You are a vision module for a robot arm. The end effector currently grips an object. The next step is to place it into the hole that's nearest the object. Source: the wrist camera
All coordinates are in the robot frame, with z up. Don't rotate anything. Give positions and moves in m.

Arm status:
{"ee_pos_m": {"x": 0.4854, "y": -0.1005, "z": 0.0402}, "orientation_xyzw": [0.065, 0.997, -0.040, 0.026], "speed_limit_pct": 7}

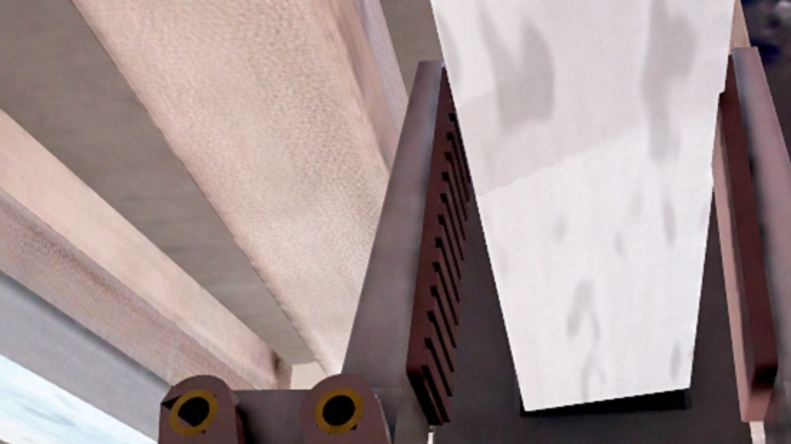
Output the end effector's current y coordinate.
-0.1005
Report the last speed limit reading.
7%
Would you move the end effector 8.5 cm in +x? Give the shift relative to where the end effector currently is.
{"x": 0.0850, "y": 0.0000, "z": 0.0000}
